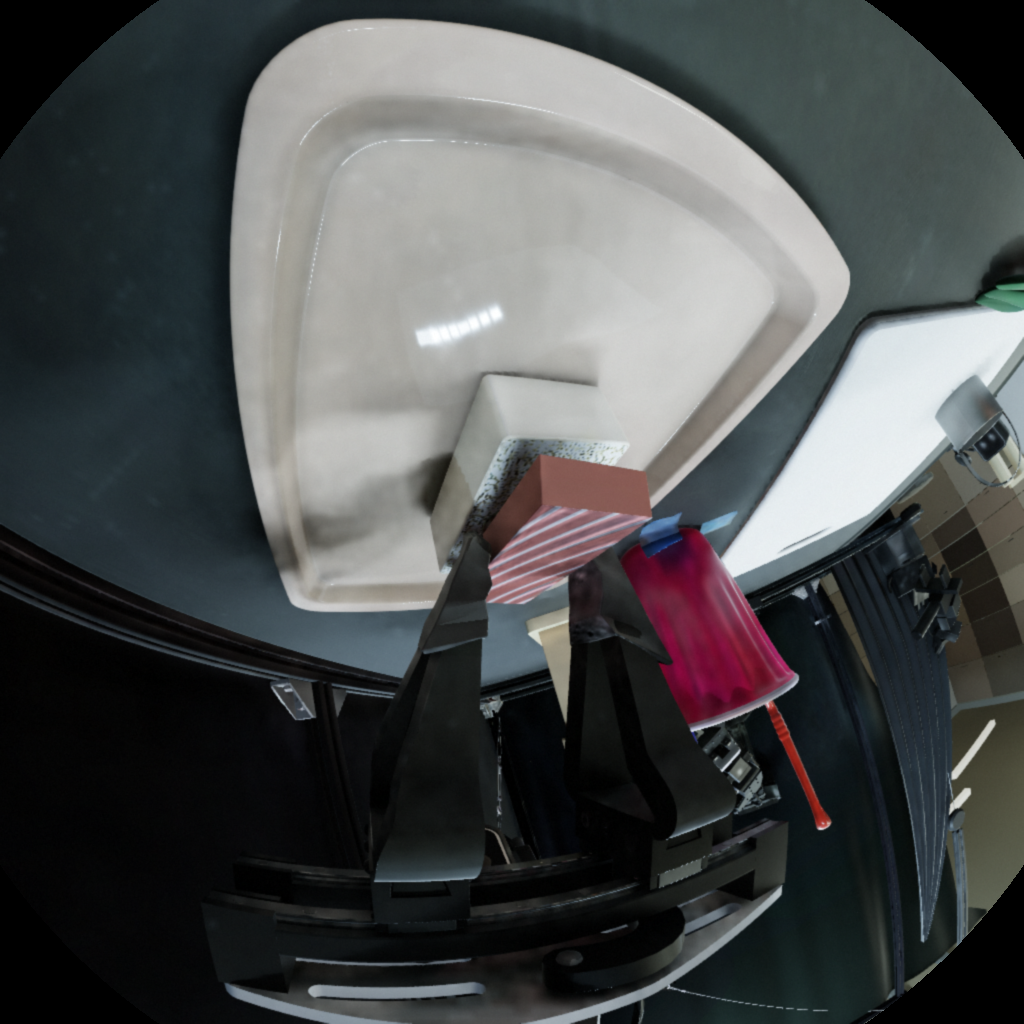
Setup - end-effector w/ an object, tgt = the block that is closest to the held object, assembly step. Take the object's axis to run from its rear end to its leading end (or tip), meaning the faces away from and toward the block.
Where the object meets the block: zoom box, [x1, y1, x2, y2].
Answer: [330, 240, 710, 620]
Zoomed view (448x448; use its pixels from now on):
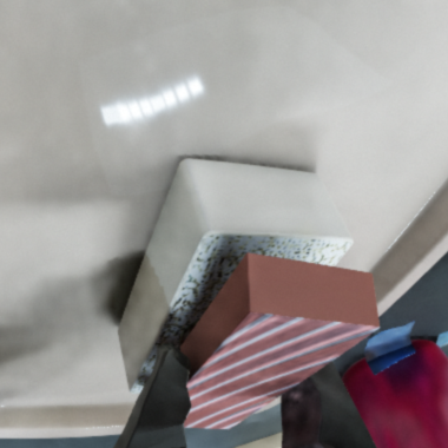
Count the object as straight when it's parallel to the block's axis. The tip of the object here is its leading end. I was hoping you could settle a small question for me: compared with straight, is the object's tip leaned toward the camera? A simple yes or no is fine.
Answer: Yes
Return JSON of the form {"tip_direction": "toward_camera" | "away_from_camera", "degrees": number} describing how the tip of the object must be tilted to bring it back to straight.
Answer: {"tip_direction": "away_from_camera", "degrees": 2}
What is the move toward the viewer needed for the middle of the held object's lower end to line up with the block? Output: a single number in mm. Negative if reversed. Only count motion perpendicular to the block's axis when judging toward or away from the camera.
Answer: -8
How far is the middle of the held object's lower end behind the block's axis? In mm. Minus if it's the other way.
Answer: -8
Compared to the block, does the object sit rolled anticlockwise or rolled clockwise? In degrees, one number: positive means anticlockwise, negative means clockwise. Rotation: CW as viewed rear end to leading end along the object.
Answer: 4
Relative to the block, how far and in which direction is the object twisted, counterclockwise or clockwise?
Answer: It's twisted 4° counterclockwise.
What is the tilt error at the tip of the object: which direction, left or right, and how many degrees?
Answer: Right, 13°
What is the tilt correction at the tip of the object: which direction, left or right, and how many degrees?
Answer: Left, 13°
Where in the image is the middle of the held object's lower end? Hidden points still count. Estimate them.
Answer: [234, 346]
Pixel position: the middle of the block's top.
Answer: [226, 332]
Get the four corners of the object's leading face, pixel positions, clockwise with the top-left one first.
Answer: [246, 251], [373, 272], [228, 395], [149, 390]
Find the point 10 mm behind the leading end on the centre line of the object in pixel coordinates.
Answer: [236, 388]
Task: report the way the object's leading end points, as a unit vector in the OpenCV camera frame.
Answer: [-0.03, -0.91, 0.42]
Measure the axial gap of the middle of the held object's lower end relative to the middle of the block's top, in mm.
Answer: 8
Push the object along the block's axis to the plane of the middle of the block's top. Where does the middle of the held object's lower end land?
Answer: [225, 317]
